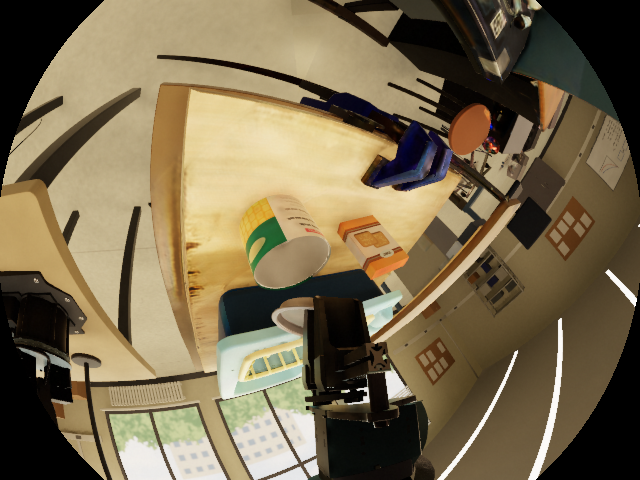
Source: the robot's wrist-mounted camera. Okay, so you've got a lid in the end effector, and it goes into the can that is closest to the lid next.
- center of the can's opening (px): [293, 264]
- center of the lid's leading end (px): [319, 316]
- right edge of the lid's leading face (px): [360, 317]
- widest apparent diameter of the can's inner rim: 79 px
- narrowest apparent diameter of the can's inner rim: 43 px
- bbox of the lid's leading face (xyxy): [280, 297, 359, 329]
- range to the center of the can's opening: 17.6 cm
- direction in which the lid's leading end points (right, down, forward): [0.14, -0.73, 0.67]
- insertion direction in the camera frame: [-0.44, -0.69, 0.57]
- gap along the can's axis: 45.6 mm
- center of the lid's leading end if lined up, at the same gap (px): [318, 313]
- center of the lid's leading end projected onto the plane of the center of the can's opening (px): [294, 267]
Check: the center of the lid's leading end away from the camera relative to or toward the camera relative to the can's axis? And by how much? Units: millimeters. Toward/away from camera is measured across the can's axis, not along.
away, 5.5 mm
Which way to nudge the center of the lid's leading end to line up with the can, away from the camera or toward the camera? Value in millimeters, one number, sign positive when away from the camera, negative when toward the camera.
-5.5
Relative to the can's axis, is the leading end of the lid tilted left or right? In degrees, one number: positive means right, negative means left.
+33
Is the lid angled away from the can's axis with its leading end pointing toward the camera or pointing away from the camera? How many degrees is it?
away, 10°
